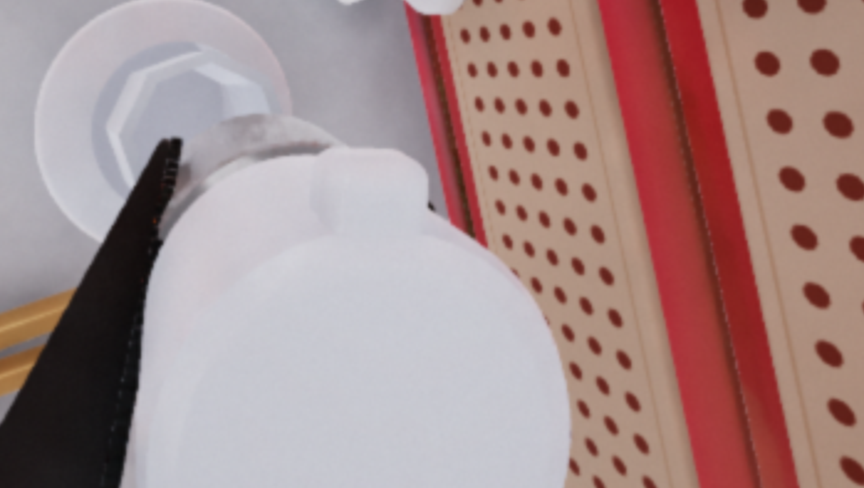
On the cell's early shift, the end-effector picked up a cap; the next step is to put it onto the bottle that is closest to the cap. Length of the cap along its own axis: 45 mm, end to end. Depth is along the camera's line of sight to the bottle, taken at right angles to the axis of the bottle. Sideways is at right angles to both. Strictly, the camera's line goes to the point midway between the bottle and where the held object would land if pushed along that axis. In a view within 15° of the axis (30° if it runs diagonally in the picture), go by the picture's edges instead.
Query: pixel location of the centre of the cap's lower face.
(260, 225)
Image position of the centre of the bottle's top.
(208, 137)
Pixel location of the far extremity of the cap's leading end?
(356, 277)
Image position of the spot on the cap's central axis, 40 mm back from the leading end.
(348, 406)
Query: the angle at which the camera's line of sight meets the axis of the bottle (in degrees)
13 degrees
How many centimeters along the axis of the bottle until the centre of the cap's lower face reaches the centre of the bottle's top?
Can't tell exactly when looking along the axis: roughly 0.1 to 1.2 cm. A look from the side would help.
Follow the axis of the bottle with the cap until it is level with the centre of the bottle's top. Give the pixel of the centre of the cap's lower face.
(248, 217)
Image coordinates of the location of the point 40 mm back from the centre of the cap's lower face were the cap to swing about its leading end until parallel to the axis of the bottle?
(442, 347)
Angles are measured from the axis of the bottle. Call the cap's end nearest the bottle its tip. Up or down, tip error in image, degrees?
Up 8°
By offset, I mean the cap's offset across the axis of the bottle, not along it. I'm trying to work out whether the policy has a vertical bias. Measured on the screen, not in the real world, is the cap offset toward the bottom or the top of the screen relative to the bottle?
Bottom
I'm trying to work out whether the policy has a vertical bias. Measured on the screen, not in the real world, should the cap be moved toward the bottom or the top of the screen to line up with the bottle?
Top
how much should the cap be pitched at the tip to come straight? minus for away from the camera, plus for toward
+6°
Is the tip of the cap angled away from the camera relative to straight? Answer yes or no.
yes
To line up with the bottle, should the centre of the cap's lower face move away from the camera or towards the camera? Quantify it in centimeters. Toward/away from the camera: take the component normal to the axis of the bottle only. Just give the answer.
Towards, 0.9 cm
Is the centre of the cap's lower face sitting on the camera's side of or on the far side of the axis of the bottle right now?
Far side
